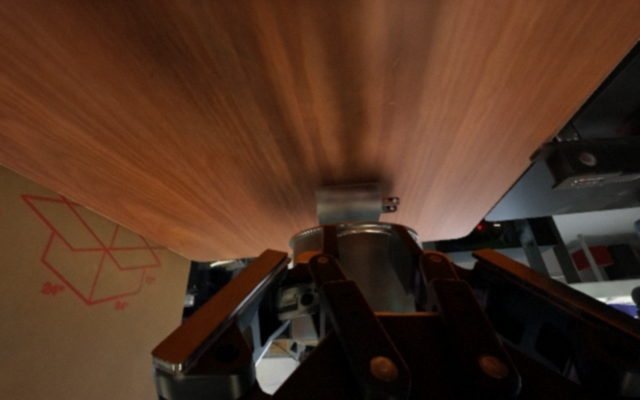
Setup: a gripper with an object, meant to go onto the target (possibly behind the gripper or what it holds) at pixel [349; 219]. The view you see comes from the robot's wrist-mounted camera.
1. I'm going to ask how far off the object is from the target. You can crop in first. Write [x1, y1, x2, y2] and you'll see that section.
[250, 140, 440, 330]
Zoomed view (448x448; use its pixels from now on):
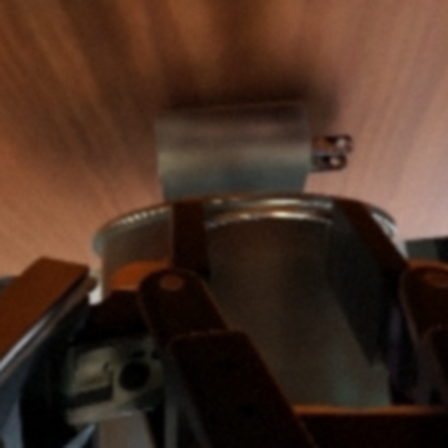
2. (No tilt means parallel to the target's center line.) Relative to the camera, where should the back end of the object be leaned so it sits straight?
Toward the camera
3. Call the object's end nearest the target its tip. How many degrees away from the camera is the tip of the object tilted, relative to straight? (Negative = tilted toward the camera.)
-4°
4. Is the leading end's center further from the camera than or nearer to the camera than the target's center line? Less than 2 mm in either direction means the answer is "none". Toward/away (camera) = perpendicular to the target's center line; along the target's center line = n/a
Further
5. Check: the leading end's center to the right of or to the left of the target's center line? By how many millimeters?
Right, 0.5 mm
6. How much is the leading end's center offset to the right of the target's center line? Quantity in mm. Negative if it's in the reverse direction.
+0.5
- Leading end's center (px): (240, 238)
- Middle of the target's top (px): (233, 188)
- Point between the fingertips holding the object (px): (263, 234)
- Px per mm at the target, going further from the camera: 1.2
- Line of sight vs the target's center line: 67°
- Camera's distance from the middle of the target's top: 22.8 cm
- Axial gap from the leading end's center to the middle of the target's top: 15.3 mm
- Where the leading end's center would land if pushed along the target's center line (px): (235, 195)
